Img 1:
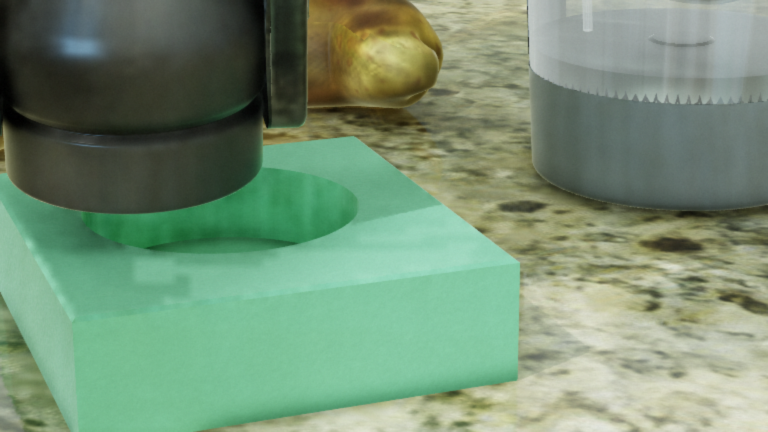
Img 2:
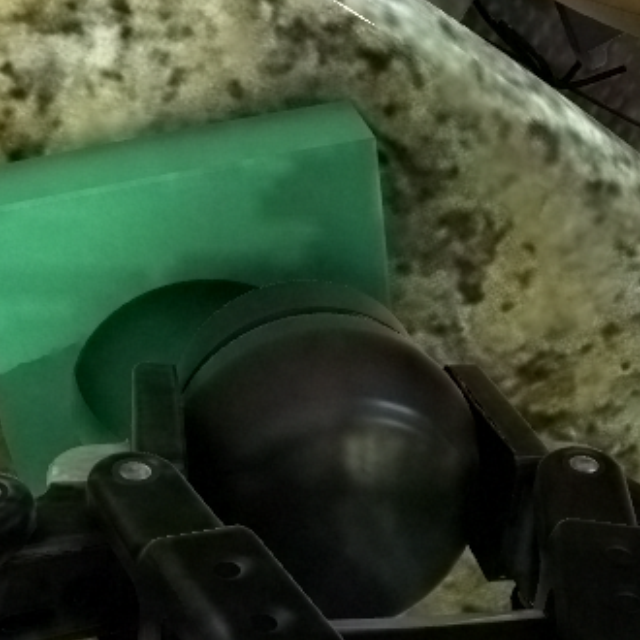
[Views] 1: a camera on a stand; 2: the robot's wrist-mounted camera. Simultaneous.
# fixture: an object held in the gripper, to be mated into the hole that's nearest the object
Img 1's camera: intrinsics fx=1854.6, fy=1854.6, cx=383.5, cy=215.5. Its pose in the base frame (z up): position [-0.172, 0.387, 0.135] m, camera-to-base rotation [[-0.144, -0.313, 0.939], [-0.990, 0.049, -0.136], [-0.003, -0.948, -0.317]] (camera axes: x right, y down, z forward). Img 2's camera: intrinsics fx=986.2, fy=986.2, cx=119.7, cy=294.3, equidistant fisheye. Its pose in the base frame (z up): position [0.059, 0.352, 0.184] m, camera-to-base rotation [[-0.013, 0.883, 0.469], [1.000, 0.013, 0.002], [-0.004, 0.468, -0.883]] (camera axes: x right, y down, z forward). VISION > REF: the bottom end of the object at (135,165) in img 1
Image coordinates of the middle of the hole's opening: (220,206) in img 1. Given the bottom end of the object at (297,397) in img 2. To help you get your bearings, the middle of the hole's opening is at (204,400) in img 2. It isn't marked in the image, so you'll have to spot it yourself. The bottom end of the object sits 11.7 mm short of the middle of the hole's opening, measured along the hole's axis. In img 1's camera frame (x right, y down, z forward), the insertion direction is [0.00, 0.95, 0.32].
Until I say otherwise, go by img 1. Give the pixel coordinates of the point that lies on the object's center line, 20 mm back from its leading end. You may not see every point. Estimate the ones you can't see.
(131,62)
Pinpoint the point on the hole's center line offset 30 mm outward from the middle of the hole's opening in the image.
(215,54)
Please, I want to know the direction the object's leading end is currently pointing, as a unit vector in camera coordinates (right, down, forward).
[-0.01, 0.92, 0.40]
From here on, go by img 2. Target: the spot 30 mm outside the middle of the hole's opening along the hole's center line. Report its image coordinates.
(216,497)
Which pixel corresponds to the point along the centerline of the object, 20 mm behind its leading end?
(315,455)
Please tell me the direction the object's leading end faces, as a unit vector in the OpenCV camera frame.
[0.01, -0.39, 0.92]
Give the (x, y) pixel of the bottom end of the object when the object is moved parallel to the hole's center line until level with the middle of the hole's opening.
(288,364)
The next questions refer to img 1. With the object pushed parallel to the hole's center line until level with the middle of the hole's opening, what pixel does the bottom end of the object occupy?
(138,225)
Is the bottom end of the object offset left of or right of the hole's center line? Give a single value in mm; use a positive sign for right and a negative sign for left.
-15.6
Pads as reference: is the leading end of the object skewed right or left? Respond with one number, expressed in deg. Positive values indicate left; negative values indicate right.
-0.3
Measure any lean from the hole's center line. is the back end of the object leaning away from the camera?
no
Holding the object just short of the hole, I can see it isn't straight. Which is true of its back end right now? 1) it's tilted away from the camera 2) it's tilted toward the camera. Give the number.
2
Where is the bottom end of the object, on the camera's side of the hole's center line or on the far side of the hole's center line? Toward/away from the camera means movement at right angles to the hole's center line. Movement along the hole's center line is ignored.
camera's side
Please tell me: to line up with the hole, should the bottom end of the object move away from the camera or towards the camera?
away
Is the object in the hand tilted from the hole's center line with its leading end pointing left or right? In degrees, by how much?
0.4° left
